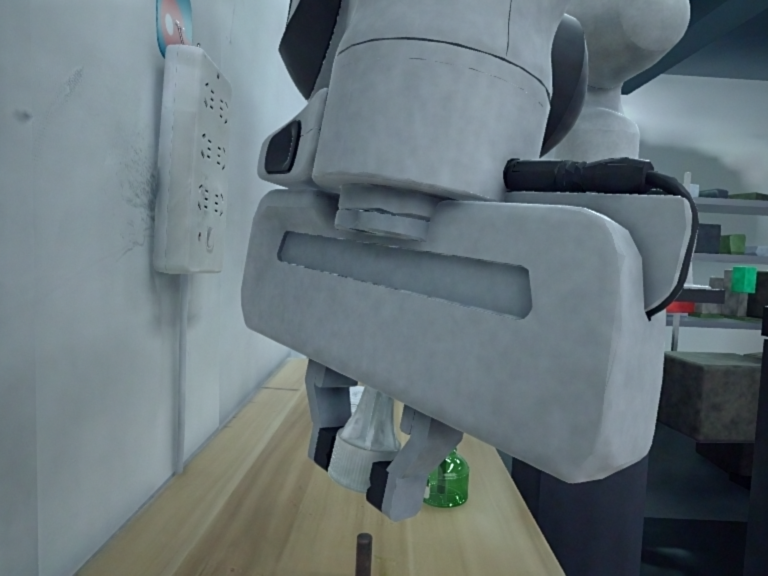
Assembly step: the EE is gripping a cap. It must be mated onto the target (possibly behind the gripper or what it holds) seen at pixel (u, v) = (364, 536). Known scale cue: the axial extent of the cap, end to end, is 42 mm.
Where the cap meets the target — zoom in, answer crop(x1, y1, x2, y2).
crop(300, 376, 500, 576)
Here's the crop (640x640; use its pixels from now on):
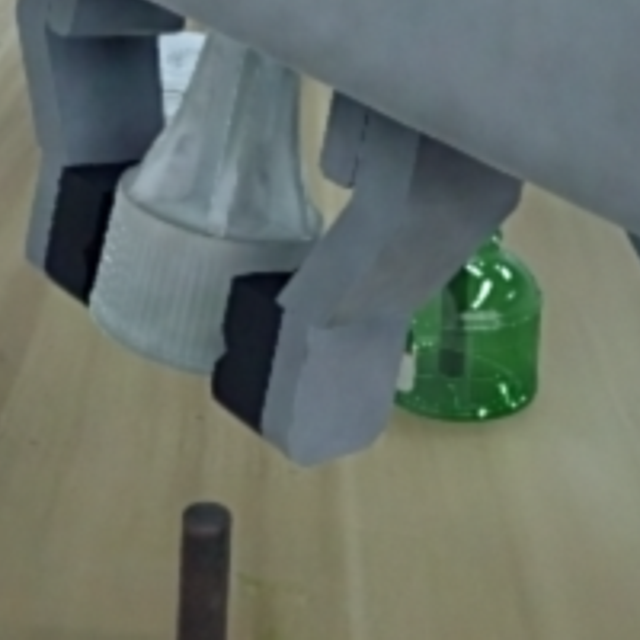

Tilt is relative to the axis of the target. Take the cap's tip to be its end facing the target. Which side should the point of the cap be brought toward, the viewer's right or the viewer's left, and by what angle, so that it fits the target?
The viewer's right, 9°

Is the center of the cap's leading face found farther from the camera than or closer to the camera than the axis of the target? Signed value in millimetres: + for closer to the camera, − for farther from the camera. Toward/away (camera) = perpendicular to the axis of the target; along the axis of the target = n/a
3.9

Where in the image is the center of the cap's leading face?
(196, 326)

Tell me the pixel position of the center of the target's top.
(207, 513)

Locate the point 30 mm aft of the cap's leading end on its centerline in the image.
(242, 105)

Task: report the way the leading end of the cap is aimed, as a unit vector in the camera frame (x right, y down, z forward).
[-0.20, 0.98, 0.03]

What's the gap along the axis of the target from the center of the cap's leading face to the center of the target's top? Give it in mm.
27.5 mm

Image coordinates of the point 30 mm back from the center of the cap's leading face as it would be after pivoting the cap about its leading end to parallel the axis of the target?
(206, 101)

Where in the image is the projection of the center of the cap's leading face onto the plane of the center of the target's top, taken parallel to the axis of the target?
(187, 529)

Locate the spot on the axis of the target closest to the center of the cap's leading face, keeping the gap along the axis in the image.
(216, 314)
